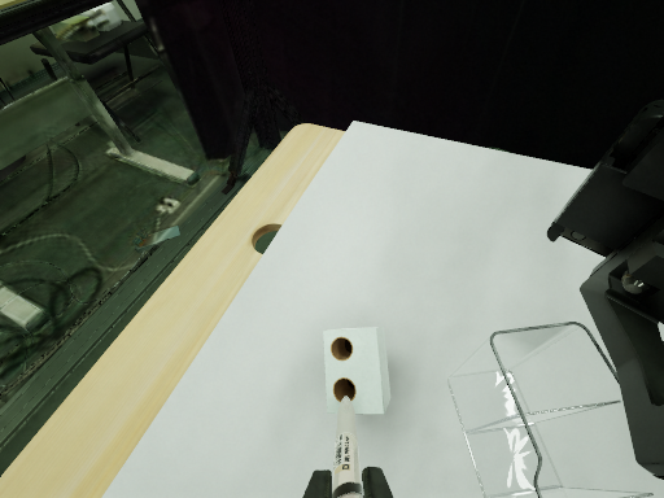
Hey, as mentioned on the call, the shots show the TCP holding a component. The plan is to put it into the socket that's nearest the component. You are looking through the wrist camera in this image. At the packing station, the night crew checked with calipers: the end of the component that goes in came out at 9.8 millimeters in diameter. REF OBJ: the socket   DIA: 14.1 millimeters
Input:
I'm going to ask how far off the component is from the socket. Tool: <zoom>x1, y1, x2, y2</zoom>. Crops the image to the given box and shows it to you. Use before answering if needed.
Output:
<zoom>270, 340, 400, 470</zoom>
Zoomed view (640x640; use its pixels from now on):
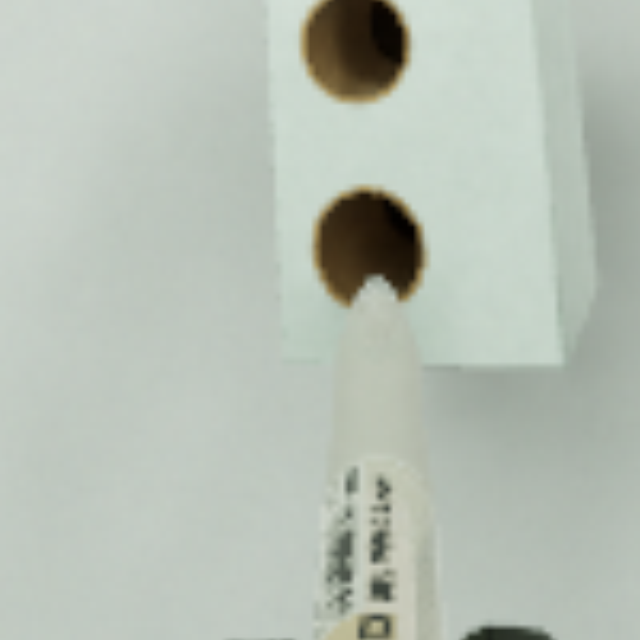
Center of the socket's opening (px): x=368, y=249
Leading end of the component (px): x=377, y=290
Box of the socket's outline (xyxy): [316, 192, 421, 308]
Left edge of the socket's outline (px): x=316, y=246
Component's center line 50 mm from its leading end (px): x=379, y=483
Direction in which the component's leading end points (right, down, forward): [0.04, 0.11, 0.99]
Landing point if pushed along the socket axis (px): x=382, y=285
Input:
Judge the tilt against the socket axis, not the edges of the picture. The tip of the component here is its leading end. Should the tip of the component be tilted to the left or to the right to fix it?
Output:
The tip should be tilted to the right.
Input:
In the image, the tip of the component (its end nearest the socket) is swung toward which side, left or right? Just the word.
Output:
left
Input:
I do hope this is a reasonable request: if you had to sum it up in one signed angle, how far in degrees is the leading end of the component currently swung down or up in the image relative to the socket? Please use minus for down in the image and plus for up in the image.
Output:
+6.6°
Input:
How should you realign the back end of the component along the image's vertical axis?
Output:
Tilt it up
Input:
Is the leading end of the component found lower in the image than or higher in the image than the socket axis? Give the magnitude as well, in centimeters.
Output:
Lower, 0.43 cm
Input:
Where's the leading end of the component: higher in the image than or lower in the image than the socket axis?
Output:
Lower
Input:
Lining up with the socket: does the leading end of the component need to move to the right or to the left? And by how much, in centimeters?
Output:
Left, 0.18 cm
